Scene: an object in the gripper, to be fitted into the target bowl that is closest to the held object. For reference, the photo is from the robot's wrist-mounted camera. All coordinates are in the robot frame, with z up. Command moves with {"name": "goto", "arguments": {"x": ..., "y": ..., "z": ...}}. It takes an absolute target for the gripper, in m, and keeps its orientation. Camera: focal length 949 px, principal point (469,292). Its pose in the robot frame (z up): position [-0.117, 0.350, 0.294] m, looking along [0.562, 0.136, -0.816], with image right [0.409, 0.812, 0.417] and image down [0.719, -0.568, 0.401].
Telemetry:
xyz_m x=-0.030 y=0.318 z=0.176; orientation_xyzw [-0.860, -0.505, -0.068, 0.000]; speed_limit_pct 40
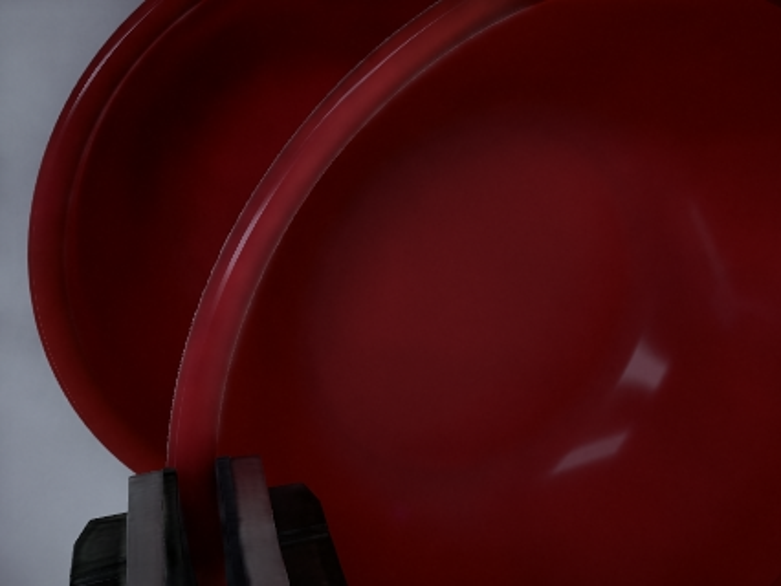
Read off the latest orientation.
[-0.860, -0.505, -0.068, 0.000]
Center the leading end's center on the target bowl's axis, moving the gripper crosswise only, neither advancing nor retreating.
{"name": "goto", "arguments": {"x": -0.037, "y": 0.308, "z": 0.176}}
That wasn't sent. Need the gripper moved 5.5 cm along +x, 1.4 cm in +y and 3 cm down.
{"name": "goto", "arguments": {"x": 0.025, "y": 0.332, "z": 0.146}}
